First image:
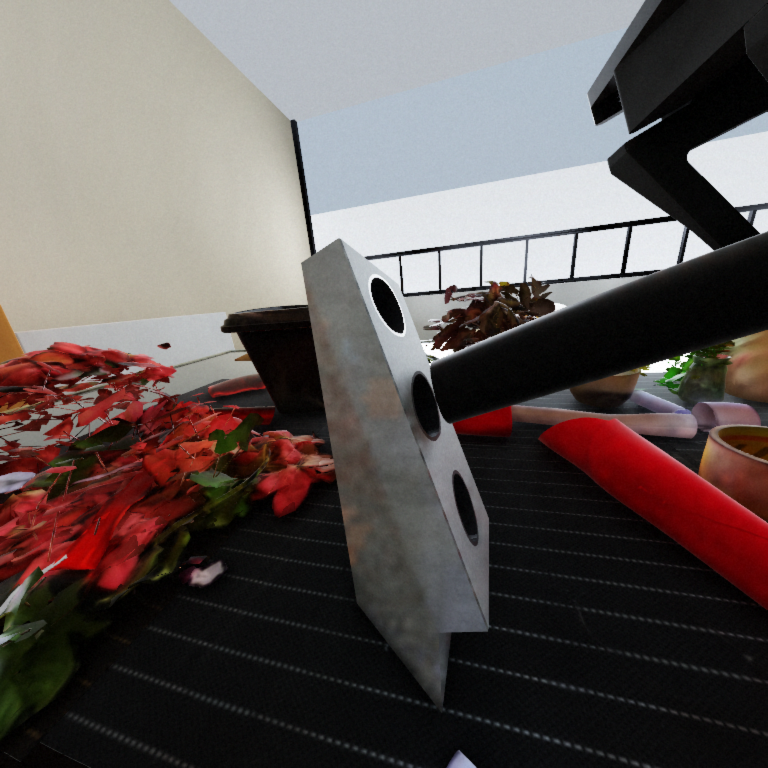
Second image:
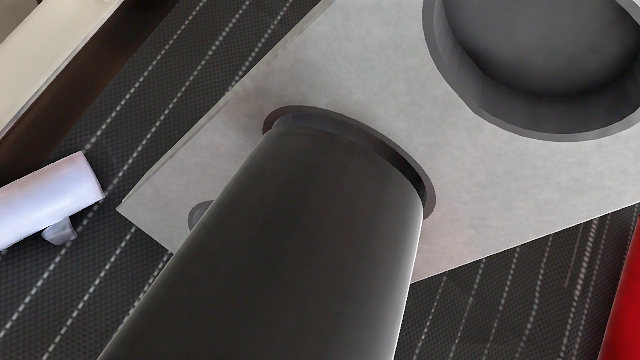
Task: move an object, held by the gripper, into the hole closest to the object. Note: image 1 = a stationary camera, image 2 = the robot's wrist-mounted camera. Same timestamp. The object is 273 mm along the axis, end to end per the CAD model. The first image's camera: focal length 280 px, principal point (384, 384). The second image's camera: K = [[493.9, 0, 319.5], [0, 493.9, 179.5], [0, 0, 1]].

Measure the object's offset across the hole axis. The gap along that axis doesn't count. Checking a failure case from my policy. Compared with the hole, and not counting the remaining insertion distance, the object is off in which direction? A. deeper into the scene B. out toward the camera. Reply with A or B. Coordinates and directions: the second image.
B
